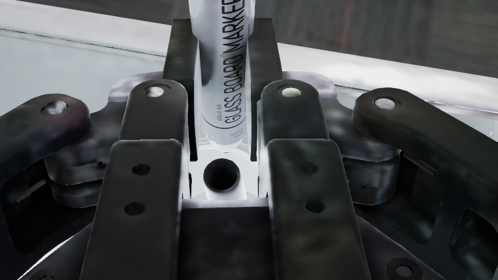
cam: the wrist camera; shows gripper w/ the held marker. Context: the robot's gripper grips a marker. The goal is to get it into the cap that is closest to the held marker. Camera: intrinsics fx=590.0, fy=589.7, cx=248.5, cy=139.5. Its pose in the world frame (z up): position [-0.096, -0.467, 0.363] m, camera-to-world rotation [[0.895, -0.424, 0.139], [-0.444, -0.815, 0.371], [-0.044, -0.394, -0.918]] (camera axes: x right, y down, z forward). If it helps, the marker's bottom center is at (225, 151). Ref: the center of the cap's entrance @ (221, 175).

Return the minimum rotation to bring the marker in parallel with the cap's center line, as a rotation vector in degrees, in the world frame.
[-1, -4, 0]

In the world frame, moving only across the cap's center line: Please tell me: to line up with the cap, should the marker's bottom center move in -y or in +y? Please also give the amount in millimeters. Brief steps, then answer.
Move right ≈ -3.8 mm, along [0.97, -0.23, 0.00]
Move away from the camera ≈ 1.2 mm, along [0.23, 0.97, 0.00]
y: -3.8 × -0.23 + 1.2 × 0.97 = 2.0 mm
Answer: 2.0 mm +y

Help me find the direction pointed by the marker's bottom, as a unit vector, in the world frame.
[-0.07, 0.02, -1.00]

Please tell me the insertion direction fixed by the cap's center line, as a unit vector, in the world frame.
[0.00, 0.00, -1.00]
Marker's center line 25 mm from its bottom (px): (225, 123)
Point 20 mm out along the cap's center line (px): (217, 157)
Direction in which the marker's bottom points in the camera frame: [-0.03, 0.40, 0.92]
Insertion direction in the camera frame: [0.04, 0.39, 0.92]
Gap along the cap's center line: 27.6 mm
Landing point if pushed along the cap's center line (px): (231, 175)
